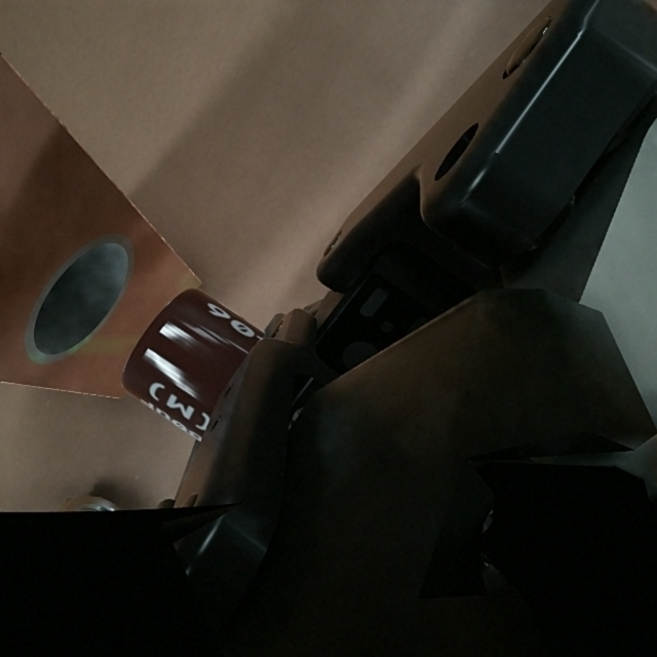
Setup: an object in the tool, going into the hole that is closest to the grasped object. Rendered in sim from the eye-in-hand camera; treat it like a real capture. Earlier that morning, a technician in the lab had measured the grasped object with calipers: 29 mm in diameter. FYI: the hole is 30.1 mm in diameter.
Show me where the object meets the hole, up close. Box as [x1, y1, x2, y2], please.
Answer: [0, 60, 340, 400]
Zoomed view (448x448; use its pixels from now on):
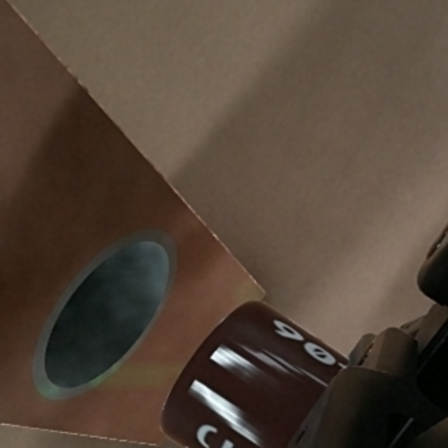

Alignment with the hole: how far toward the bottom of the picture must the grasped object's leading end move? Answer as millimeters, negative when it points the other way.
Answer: 2.2

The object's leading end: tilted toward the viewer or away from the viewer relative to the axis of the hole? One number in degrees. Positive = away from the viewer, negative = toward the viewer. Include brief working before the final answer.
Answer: If it were straight, the object would be seen about 72° from end-on
It's seen about 77° from end-on
Its rear end leans 77 - 72 = 5° away from the viewer, so its leading end points toward the viewer
Final answer: -5

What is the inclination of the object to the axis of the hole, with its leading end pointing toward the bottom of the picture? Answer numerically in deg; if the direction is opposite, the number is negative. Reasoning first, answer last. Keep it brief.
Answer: Leading end at [209, 364]
10 mm back along its center line: [256, 395]
If it were straight, that would be at [256, 393]
The difference has a component of 1.1 px toward the bottom of the picture
At about 5.74 px/mm, that's 1.1 / 5.74 = 0.2 mm
Its rear end leans asin(0.2 / 10) = 1° that way, so its leading end points toward the top of the picture
Final answer: -1

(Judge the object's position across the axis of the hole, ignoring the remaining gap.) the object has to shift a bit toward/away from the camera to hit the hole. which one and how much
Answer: toward, 2.1 mm
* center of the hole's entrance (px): [111, 315]
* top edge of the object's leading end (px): [257, 298]
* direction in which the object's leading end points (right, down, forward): [-0.83, -0.56, 0.01]
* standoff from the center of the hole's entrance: 18.9 mm
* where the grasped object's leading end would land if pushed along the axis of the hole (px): [123, 308]
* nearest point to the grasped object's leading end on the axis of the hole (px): [199, 372]
